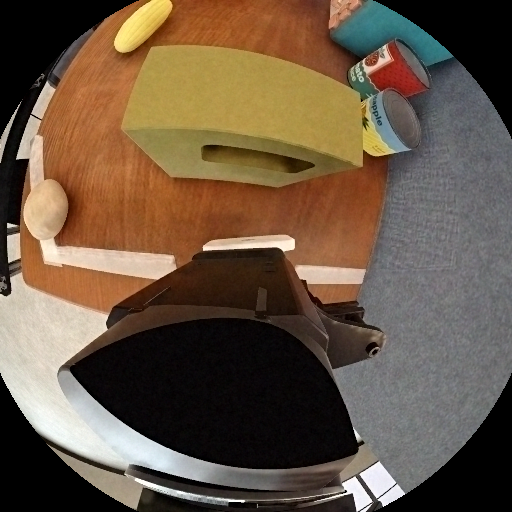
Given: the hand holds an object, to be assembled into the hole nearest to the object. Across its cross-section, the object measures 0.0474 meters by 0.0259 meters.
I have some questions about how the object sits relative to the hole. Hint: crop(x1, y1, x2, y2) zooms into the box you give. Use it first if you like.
crop(150, 80, 390, 320)
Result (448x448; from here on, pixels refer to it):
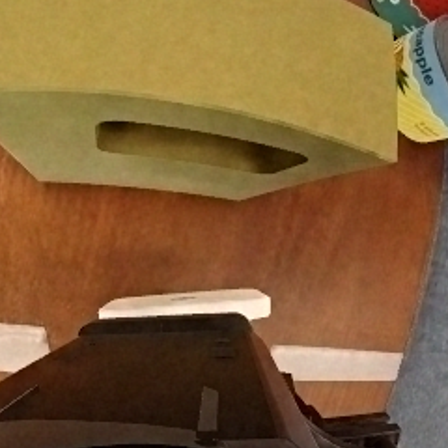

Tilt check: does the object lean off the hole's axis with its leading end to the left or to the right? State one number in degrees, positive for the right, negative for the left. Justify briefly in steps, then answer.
Leading end at [183, 297]
10 mm back along its center line: [186, 331]
If it were straight, that would be at [180, 331]
The difference has a component of 5.7 px to the right
At about 3.37 px/mm, that's 5.7 / 3.37 = 1.7 mm
Its tail end leans asin(1.7 / 10) = 10° that way, so its leading end points to the left
=> -10

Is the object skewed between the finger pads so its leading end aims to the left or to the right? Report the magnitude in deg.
Hard to tell from this view: somewhere between 15° left and 13° right. A closer look or another angle would help.

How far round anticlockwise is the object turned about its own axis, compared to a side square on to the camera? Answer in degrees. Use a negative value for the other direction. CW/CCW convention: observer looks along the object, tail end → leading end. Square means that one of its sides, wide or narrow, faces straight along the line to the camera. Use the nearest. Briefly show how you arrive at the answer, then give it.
Across its leading end, its midline runs from [104, 304] to [263, 292]
Square to the camera, that would run from [104, 304] to [263, 292]
So it's rolled about 0°
=> 0

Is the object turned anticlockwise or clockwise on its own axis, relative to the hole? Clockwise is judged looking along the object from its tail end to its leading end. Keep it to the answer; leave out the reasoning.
anticlockwise

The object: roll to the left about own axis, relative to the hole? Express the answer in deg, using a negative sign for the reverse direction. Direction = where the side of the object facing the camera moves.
+12

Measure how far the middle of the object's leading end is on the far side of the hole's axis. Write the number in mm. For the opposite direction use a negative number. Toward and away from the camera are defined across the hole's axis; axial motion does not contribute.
+20.3
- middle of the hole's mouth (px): [198, 149]
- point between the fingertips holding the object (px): [192, 392]
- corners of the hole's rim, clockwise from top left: [94, 118], [317, 158], [267, 176], [96, 151]
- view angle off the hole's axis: 74°
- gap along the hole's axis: 38.1 mm
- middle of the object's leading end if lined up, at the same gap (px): [182, 308]
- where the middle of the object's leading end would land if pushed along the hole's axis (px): [196, 168]
